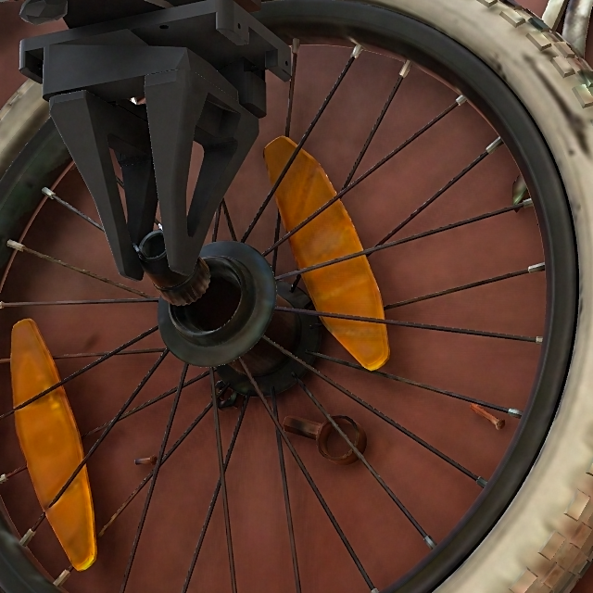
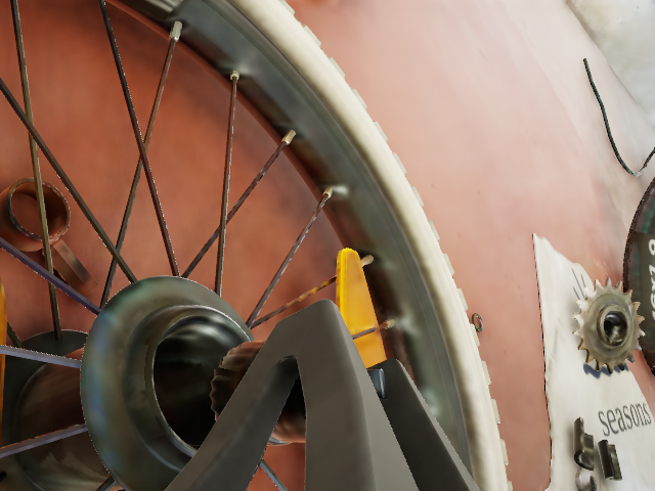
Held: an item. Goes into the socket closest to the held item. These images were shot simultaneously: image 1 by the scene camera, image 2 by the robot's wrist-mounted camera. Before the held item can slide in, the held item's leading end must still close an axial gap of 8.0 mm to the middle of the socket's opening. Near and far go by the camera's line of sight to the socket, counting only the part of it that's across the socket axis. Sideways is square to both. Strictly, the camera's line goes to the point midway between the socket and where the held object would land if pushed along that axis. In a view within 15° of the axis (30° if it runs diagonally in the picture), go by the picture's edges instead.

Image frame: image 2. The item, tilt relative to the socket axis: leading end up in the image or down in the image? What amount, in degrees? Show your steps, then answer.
Leading end at [246, 392]
10 mm back along its center line: [274, 391]
If it were straight, that would be at [277, 383]
The difference has a component of 7.2 px down in the image
At about 4.47 px/mm, that's 7.2 / 4.47 = 1.6 mm
Its tail end leans asin(1.6 / 10) = 9° that way, so its leading end points up in the image
Answer: up, 9 degrees

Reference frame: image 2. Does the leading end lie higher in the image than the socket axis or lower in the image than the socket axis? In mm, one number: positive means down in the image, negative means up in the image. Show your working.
Leading end at [246, 392], socket at [212, 380]
Gap along the axis ≈ 8.0 mm
Pushed straight in, it lands at [223, 399]
Its miss has a component of 21.3 px down in the image
Scale that way ≈ 4.18 px/mm
Offset = 21.3 / 4.18 = 5.1 mm
Answer: +5.1

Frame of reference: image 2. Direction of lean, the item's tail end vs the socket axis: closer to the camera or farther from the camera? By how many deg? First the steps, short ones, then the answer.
If it were straight, the item would be seen about 46° from end-on
It's seen about 38° from end-on
Its tail end leans 46 - 38 = 8° closer to the camera, so its leading end points farther from the camera
Answer: closer, 8 degrees

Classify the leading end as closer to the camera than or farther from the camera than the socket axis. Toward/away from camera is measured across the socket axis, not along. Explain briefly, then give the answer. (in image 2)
Image 2: leading end at [246, 392], socket at [212, 380]
Image 1: leading end at [188, 285], socket at [206, 295]
Let g be the gap along the axis, d the offset away from image 2's camera, and s the offset downward in image 2
s ≈ 5.1 mm
In image 2 it looks 6.7 mm out along the axis: 0.69 g + 0.72 d - 0.02 s = 6.7
In image 1 it looks 0.7 mm across the axis (down is positive): 0.98 d - 0.2 s = 0.7
Solving: g = 8.0 mm, d = 1.8 mm
Answer: farther

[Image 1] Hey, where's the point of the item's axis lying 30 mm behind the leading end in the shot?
[156, 246]

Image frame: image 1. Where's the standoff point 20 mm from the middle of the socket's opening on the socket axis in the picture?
[184, 280]

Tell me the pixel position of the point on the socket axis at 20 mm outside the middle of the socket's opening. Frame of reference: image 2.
[271, 361]

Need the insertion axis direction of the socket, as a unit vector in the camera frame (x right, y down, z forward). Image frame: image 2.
[-0.76, 0.33, 0.56]

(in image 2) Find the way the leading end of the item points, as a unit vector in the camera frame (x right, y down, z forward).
[-0.71, 0.16, 0.69]

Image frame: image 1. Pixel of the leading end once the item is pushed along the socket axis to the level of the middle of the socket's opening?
[197, 291]
